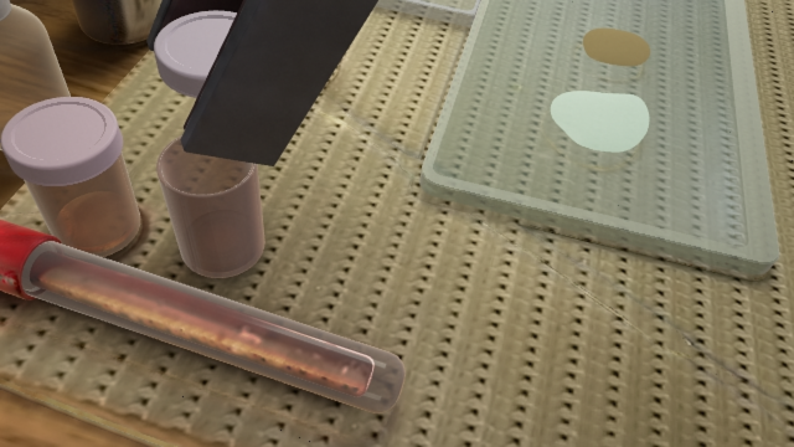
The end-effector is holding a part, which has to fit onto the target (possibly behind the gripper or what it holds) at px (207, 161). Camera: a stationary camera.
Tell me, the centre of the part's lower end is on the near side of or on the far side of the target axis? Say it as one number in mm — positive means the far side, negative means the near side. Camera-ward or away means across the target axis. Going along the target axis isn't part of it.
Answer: +11.2

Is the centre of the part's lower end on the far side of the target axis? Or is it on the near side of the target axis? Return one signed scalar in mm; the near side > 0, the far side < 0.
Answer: -11.2

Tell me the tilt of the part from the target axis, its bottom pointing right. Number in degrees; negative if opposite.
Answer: +1
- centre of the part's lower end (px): (216, 63)
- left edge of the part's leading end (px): (158, 70)
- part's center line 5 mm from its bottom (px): (213, 43)
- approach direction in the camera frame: [-0.08, 0.64, 0.76]
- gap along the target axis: 16.9 mm
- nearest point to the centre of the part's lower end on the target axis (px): (195, 100)
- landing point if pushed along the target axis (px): (225, 124)
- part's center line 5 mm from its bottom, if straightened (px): (213, 43)
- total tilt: 1°
